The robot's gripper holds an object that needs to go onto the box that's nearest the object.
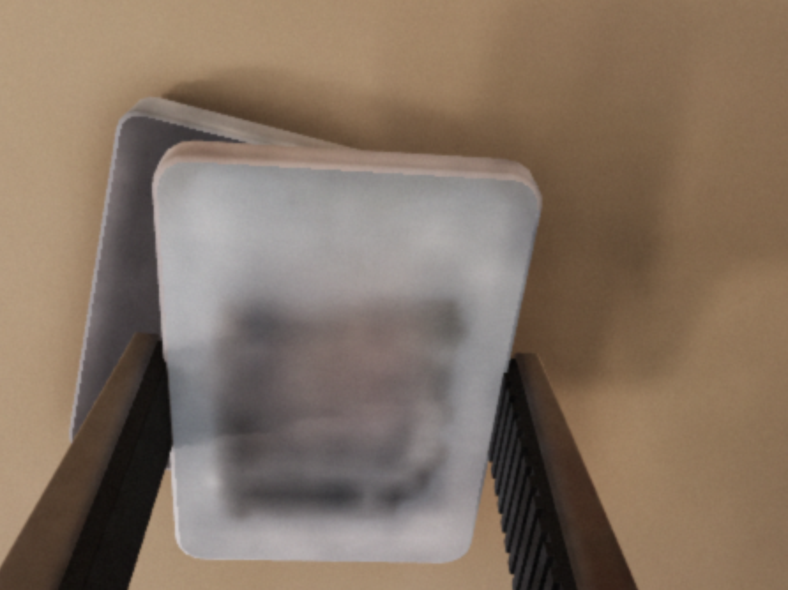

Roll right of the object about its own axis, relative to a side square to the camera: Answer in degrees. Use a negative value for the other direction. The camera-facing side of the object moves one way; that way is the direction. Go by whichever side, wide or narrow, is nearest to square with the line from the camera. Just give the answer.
+3
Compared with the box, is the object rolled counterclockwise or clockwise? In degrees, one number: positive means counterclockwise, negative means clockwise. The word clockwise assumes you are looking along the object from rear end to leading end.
+11
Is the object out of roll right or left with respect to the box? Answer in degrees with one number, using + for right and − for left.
-11
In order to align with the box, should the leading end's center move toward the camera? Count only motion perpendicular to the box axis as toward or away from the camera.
No
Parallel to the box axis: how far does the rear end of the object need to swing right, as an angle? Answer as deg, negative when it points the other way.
-2
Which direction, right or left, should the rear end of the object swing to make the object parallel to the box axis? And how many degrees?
Left, 2°
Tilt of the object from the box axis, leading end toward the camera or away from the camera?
Toward
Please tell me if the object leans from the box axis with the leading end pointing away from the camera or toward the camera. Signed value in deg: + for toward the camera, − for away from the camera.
+6
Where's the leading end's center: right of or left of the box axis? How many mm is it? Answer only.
Right, 24 mm
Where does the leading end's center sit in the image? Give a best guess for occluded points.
(336, 366)
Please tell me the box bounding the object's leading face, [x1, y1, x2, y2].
[162, 135, 535, 531]
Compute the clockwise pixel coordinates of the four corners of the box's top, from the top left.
(117, 102), (413, 179), (312, 500), (63, 452)
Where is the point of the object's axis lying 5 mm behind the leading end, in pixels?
(336, 383)
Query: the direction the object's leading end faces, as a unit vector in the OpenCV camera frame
[-0.05, -0.50, 0.87]
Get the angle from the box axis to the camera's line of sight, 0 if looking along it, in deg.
30°
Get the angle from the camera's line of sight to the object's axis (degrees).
39°
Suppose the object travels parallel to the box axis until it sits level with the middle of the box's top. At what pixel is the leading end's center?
(337, 307)
